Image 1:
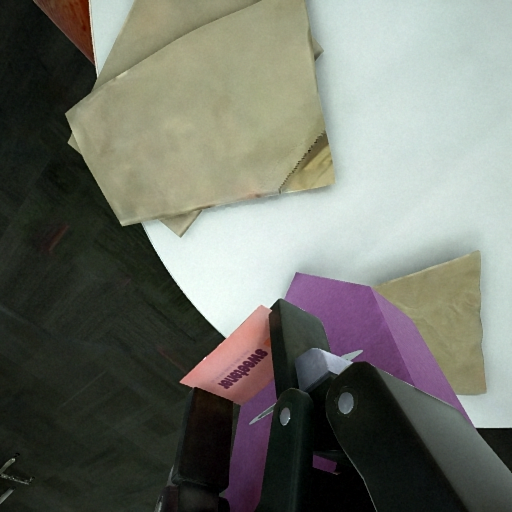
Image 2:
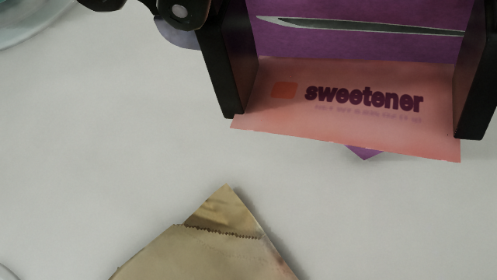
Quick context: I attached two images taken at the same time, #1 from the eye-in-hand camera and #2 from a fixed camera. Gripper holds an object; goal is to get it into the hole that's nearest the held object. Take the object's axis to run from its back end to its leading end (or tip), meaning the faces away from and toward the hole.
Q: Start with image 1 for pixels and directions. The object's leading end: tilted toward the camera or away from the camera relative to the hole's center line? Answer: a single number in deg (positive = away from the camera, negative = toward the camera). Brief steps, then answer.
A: If it were straight, the object would be seen about 62° from end-on
It's seen about 58° from end-on
Its back end leans 62 - 58 = 4° toward the camera, so its leading end points away from the camera
So: 4
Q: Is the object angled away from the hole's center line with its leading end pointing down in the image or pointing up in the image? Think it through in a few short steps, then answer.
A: Leading end at (278, 376)
30 mm back along its center line: (222, 351)
If it were straight, that would be at (225, 341)
The difference has a component of 10.0 px down in the image
At about 2.47 px/mm, that's 10.0 / 2.47 = 4.0 mm
Its back end leans asin(4.0 / 30) = 8° that way, so its leading end points up in the image
So: up
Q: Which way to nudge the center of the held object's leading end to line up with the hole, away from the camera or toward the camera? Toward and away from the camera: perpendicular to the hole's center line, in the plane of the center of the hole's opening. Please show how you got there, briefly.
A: Image 1: leading end at (278, 376), hole at (297, 392)
Image 2: leading end at (351, 58), hole at (371, 26)
Let g be the gap along the axis, d the offset away from image 1's camera, and s the offset downward in image 1
s ≈ -1.4 mm
In image 1 it looks 10.3 mm out along the axis: 0.85 g + 0.53 d = 10.3
In image 2 it looks -4.3 mm across the axis (right is positive): 0.75 d + 0.67 s = -4.3
Solving: g = 14.9 mm, d = -4.5 mm
So: away
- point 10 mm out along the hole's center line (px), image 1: (281, 381)
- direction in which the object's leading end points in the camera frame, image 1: [0.82, 0.48, 0.31]
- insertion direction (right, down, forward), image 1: [0.79, 0.58, 0.19]
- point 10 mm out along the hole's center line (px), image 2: (366, 50)
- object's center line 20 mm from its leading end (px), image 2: (344, 106)
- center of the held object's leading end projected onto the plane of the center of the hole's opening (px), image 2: (358, 21)
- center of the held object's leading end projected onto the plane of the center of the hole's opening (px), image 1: (303, 392)
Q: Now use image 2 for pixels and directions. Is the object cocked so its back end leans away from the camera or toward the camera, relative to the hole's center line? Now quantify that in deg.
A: 9 degrees toward
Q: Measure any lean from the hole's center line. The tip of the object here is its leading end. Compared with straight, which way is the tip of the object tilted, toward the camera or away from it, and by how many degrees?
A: Away from the camera, 9°
